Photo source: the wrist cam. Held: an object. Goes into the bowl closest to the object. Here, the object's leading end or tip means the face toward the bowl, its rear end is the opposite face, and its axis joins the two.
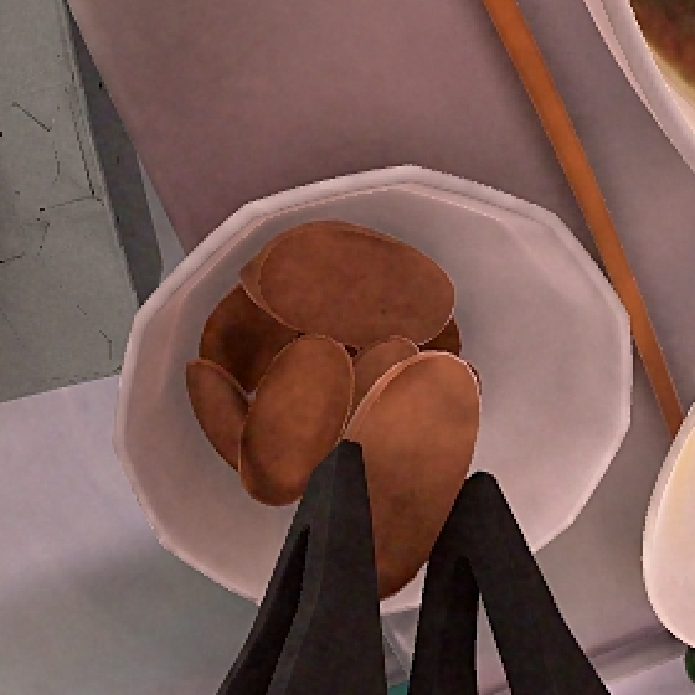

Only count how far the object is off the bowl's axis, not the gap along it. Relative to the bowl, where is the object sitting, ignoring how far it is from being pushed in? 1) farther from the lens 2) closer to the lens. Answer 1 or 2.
2
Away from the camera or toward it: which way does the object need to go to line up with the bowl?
away
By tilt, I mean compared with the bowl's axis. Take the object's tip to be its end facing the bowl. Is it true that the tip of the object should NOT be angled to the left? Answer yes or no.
yes
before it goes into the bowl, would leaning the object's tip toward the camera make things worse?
no
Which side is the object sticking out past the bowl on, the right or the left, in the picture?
left
